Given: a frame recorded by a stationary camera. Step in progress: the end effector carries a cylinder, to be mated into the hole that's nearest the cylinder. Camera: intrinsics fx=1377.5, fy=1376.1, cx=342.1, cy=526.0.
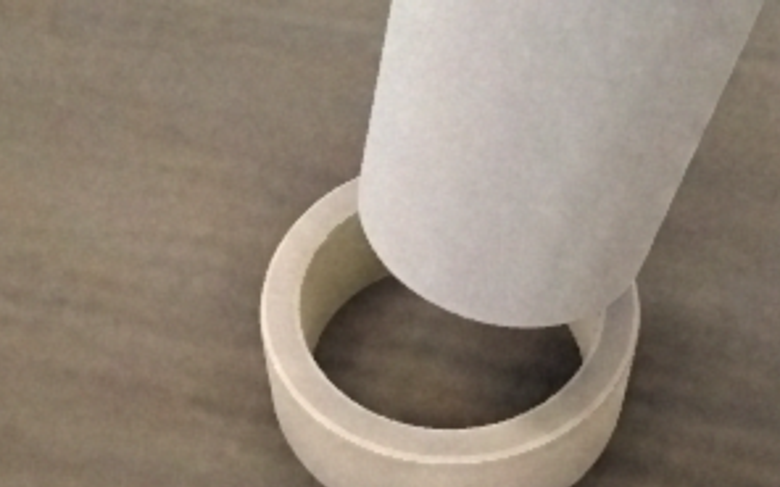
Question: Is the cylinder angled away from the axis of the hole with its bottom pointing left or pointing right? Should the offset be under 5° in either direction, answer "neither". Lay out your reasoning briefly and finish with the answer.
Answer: Bottom at (503, 212)
20 mm back along its center line: (554, 51)
If it were straight, that would be at (516, 59)
The difference has a component of 38.0 px right
At about 11.66 px/mm, that's 38.0 / 11.66 = 3.3 mm
Its upper end leans asin(3.3 / 20) = 9° that way, so its bottom points left
Answer: Left
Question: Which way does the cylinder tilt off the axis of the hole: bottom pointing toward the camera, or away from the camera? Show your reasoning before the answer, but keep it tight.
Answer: If it were straight, the cylinder would be seen about 40° from end-on
It's seen about 45° from end-on
Its upper end leans 45 - 40 = 5° away from the camera, so its bottom points toward the camera
Answer: Toward
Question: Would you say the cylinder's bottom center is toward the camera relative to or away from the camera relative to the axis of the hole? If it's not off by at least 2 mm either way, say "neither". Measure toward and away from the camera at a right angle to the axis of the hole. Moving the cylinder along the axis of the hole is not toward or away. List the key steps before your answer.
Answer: Bottom at (503, 212), hole at (448, 297)
Gap along the axis ≈ 13.5 mm
Pushed straight in, it lands at (495, 295)
Its miss has a component of 4.0 px away from the camera
Scale that way ≈ 7.53 px/mm
Offset = 4.0 / 7.53 = 0.5 mm
Answer: neither
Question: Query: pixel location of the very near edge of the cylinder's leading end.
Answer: (499, 327)
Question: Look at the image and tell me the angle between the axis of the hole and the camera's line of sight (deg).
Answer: 37
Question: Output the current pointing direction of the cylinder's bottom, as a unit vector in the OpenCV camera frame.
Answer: [-0.12, 0.50, 0.85]
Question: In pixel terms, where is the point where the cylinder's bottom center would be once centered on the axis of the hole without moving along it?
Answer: (451, 214)
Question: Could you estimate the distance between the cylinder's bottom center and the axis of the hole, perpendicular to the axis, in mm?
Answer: 5.1
